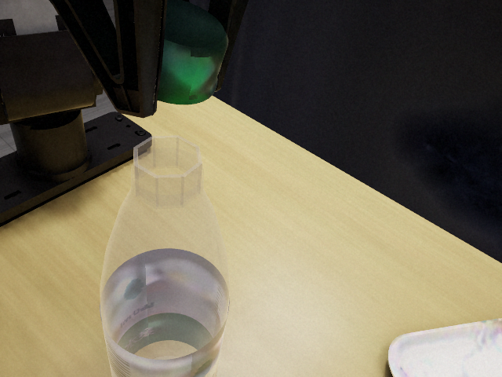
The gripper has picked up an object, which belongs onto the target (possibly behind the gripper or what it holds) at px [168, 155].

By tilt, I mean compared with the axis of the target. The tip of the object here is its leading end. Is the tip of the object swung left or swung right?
It's swung left.

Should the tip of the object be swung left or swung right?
It should be swung right.

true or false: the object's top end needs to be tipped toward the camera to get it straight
false

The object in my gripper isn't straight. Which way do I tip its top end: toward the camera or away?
Away from the camera.

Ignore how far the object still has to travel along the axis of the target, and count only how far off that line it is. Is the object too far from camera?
Yes

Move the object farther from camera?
No
